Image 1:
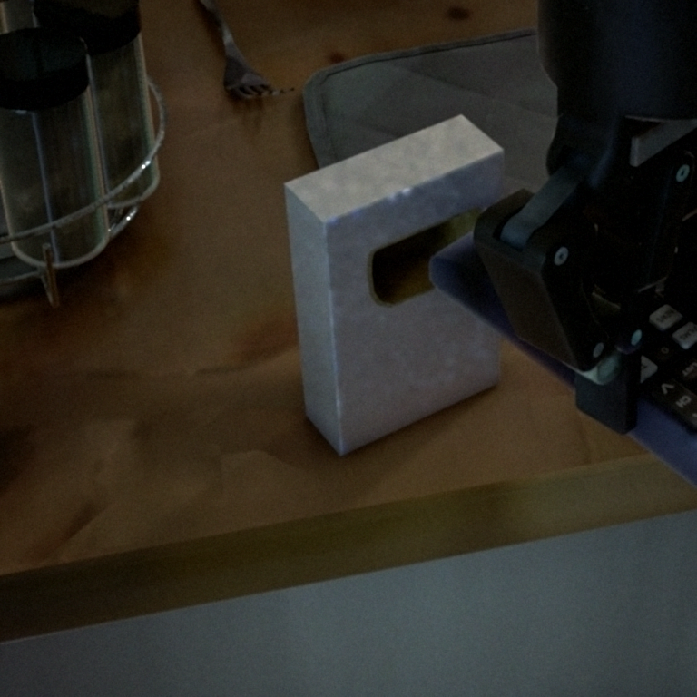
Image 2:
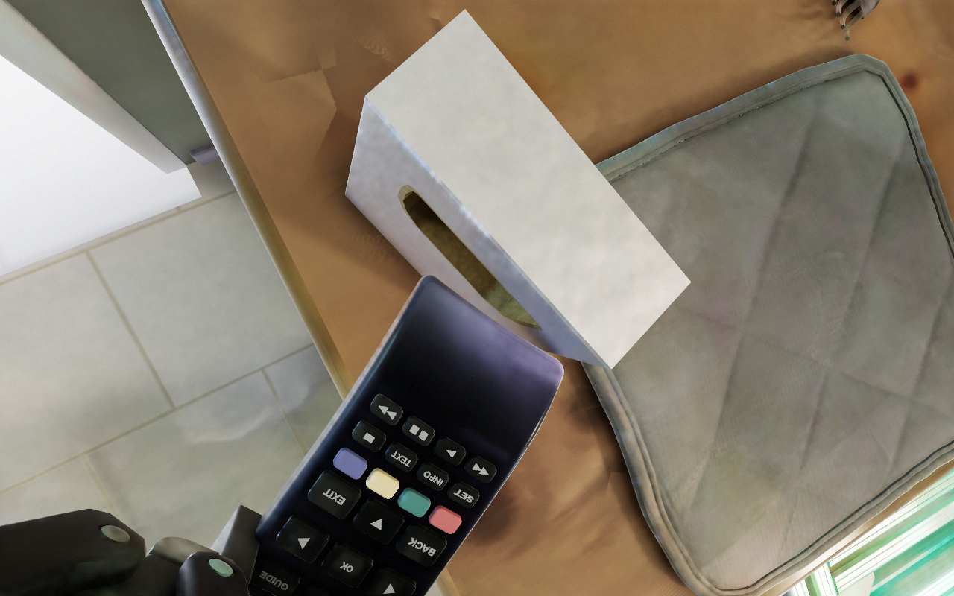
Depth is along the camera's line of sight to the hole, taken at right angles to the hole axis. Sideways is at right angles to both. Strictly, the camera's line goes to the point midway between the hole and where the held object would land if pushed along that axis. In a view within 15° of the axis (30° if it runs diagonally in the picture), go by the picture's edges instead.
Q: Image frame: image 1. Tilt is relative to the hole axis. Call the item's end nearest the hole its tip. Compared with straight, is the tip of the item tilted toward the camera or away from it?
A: The tip is tilted 13° toward the camera.
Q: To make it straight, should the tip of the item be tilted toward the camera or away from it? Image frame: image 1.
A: The tip should be tilted 13° away from the camera.
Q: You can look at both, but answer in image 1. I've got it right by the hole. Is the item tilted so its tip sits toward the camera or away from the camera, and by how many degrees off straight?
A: Tip toward the camera, 13°
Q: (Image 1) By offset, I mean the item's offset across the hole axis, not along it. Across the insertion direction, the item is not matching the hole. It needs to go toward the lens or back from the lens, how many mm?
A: Toward the lens, 5 mm.
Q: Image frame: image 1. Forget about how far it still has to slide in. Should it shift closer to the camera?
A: Yes
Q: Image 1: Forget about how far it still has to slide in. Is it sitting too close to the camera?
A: No
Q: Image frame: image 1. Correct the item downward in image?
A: Yes
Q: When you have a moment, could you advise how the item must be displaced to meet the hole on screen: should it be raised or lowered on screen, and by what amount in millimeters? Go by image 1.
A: Lowered, 16 mm
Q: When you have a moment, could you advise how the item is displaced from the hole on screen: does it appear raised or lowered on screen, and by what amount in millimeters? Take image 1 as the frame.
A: Raised, 16 mm
